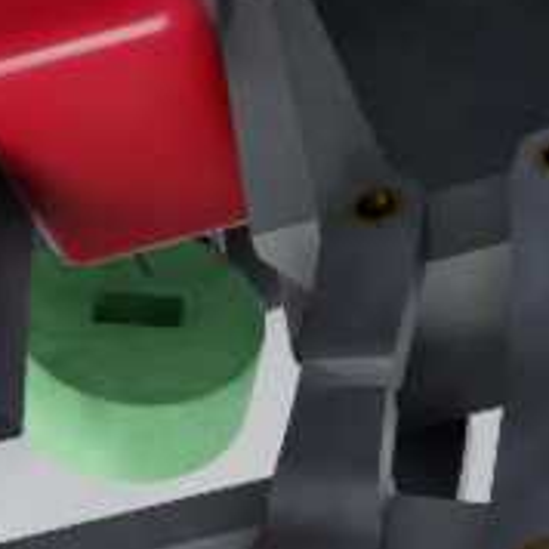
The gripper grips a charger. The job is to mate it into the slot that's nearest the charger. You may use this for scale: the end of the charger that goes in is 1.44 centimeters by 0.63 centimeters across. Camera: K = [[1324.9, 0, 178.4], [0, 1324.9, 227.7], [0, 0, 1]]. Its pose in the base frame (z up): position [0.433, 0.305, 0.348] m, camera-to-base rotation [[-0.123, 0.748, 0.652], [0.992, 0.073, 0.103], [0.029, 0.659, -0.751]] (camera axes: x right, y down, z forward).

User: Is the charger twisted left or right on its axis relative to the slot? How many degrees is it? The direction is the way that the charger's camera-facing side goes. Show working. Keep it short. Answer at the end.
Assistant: Across its leading end, its midline runs from (144, 265) to (225, 244)
Matched to the slot, that would run from (144, 263) to (225, 246)
So it's rolled about 3° right
Answer: right, 3°
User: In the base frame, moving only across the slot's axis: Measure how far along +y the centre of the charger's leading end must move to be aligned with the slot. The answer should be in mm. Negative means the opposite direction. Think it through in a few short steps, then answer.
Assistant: Move right ≈ -6.3 mm, along [0.00, 0.99, 0.13]
Move farther from the camera ≈ -3.3 mm, along [0.00, 0.13, -0.99]
y: -6.3 × 0.99 + -3.3 × 0.13 = -6.7 mm
Answer: -6.7
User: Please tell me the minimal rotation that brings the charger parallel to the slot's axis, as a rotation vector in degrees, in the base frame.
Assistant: [0, -11, -24]
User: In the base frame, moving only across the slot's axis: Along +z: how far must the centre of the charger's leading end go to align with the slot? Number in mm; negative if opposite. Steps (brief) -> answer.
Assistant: Move right ≈ -6.3 mm, along [0.00, 0.99, 0.13]
Move farther from the camera ≈ -3.3 mm, along [0.00, 0.13, -0.99]
z: -6.3 × 0.13 + -3.3 × -0.99 = 2.4 mm
Answer: 2.4
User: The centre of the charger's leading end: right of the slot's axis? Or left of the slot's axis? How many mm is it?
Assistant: right, 6.3 mm
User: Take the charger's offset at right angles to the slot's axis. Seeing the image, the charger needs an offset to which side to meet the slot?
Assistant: The left
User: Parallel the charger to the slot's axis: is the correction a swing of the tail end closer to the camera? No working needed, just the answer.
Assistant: no
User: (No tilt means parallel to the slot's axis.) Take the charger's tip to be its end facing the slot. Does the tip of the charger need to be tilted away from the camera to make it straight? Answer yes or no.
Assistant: no
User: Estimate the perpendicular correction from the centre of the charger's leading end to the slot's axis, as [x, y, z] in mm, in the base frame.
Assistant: [0.0, -6.7, 2.5]
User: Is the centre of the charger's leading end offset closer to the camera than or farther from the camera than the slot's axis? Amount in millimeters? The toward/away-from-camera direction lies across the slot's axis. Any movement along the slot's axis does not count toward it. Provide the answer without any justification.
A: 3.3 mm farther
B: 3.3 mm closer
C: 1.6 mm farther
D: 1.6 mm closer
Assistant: A
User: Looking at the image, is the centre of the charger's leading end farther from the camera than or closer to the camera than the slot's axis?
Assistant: farther
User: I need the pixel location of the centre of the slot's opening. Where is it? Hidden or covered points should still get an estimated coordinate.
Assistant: (138, 309)
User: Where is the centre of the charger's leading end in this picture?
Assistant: (184, 254)
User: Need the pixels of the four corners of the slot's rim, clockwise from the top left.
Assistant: (93, 290), (183, 297), (184, 328), (92, 322)
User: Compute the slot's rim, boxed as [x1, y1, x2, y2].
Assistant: [92, 290, 184, 328]
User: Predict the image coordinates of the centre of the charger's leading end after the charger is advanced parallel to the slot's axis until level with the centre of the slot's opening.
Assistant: (176, 302)
